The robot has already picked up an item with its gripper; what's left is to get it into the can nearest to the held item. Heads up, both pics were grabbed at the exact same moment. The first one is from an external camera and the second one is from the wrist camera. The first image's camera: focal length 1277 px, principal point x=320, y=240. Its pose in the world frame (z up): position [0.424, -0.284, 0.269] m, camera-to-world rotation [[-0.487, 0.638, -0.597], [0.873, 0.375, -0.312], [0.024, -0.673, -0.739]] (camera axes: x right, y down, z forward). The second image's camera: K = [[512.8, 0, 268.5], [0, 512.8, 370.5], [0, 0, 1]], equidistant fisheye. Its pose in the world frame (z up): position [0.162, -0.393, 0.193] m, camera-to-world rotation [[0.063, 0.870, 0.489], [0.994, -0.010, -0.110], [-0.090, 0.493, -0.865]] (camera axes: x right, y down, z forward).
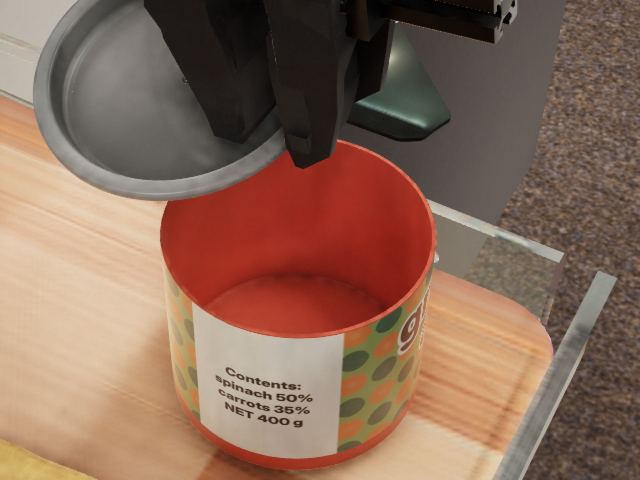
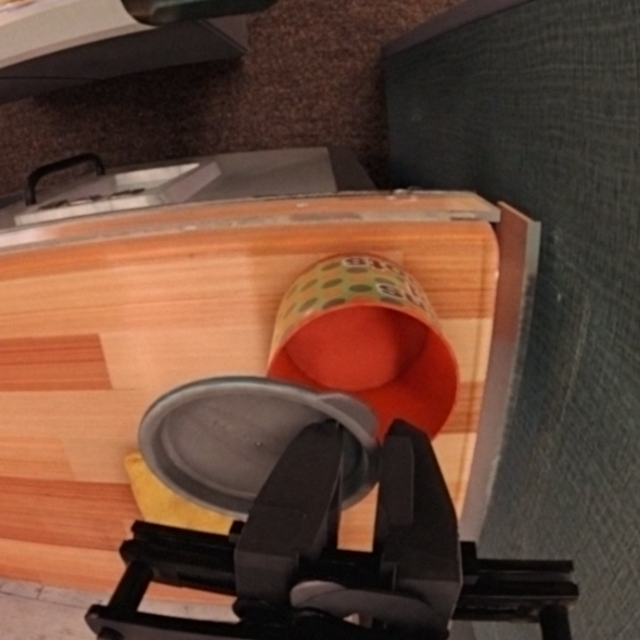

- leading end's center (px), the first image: x=186, y=84
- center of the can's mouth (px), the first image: x=298, y=228
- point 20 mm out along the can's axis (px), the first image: x=299, y=166
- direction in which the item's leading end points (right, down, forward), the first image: [0.15, 0.49, 0.86]
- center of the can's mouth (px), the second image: x=363, y=394
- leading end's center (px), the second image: x=260, y=446
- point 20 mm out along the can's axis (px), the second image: x=368, y=431
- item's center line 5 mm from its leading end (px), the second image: x=258, y=460
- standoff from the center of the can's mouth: 29 mm
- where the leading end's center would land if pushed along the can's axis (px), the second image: x=270, y=390
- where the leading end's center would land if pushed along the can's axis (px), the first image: x=193, y=177
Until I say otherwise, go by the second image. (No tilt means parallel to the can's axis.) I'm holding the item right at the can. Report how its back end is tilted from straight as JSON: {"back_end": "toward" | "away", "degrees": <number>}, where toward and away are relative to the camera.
{"back_end": "away", "degrees": 16}
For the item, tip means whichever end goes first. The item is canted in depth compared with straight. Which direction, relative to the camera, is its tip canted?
Toward the camera
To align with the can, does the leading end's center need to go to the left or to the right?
right
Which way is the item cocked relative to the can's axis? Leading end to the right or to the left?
right
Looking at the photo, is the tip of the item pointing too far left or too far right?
It's pointing too far right.
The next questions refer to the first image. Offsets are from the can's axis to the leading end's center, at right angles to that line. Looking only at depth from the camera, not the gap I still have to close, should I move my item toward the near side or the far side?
Toward the near side.
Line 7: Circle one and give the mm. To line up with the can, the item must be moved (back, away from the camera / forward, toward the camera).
Forward, toward the camera, 18 mm
